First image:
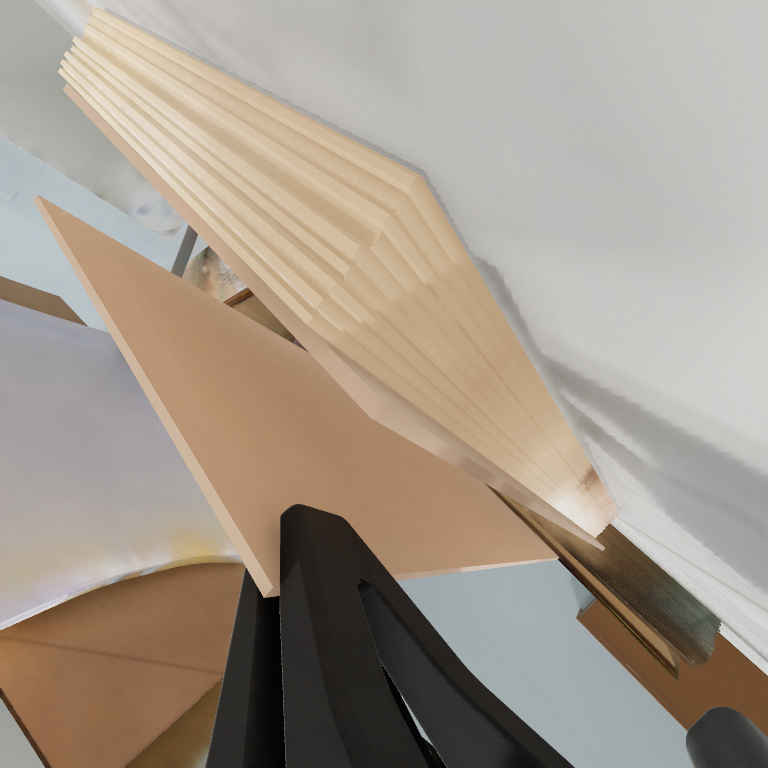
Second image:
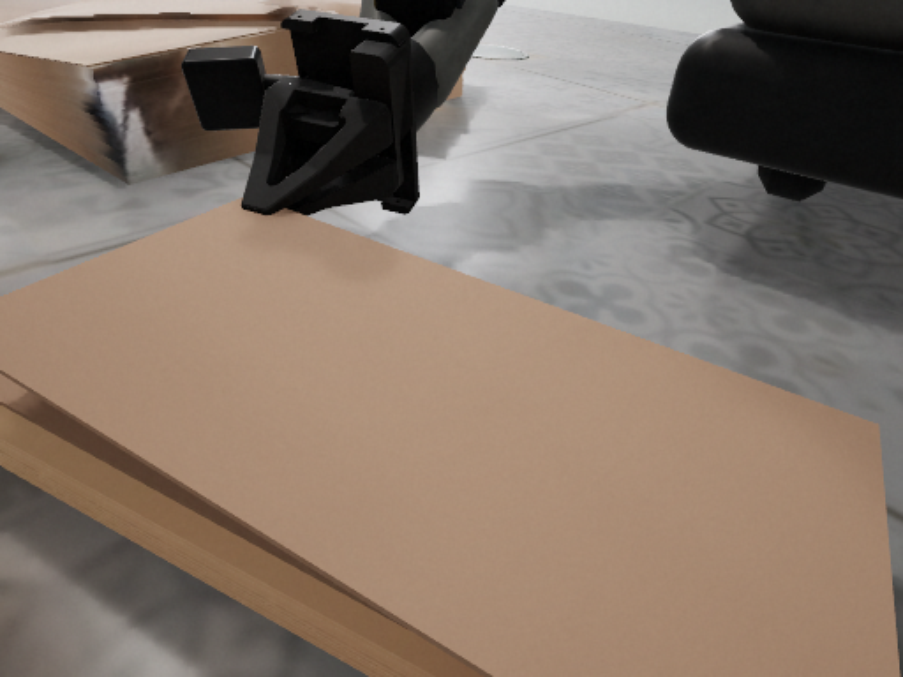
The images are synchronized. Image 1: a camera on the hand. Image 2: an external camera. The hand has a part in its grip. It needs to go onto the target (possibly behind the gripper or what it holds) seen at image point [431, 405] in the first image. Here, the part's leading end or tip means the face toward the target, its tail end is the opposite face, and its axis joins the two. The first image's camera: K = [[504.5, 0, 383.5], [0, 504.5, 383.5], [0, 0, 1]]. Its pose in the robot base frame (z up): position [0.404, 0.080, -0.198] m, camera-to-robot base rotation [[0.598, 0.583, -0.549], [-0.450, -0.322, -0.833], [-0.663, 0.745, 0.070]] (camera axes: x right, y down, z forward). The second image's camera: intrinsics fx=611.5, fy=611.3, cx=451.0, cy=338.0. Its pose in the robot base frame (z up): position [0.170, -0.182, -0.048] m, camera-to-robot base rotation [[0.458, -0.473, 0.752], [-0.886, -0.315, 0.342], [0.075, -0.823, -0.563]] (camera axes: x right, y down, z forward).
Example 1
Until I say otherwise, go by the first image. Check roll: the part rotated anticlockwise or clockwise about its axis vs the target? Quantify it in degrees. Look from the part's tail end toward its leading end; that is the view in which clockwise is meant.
2° clockwise

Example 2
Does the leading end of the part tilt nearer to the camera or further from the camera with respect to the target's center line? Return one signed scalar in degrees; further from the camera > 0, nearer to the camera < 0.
-1

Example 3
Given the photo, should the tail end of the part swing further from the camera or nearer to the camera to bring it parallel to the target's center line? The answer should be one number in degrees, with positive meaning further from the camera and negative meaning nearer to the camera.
-1

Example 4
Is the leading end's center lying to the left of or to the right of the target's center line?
Left

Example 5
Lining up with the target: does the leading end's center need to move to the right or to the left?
Right

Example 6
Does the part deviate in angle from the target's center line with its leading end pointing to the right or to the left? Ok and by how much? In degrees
0°

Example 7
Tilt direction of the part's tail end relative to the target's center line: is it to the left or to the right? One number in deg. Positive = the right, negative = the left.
0

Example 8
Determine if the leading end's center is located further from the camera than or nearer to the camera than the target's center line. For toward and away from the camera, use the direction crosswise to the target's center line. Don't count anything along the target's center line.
Further

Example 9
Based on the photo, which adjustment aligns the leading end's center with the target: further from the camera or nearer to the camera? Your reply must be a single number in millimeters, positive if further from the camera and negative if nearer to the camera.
-17.4

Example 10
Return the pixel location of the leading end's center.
(391, 440)

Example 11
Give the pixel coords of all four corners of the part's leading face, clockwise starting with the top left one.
(25, 187), (413, 413), (560, 557), (273, 586)

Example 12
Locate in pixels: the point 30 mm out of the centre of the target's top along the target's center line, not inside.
(380, 461)

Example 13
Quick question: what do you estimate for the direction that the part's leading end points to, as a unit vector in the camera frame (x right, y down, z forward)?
[0.65, -0.75, -0.09]

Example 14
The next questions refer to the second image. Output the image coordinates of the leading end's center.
(411, 381)

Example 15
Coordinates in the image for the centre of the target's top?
(388, 404)

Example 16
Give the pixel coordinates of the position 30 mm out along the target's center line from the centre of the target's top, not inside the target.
(390, 333)

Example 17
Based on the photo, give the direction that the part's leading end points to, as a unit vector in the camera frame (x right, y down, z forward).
[-0.10, 0.81, 0.58]

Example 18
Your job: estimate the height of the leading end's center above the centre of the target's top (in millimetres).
23.4

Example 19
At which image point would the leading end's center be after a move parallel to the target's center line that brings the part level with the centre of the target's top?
(408, 436)

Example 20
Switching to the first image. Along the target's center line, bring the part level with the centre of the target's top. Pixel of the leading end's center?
(428, 400)

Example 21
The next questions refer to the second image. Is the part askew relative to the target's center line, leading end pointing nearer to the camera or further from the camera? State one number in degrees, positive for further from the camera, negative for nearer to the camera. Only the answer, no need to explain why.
1
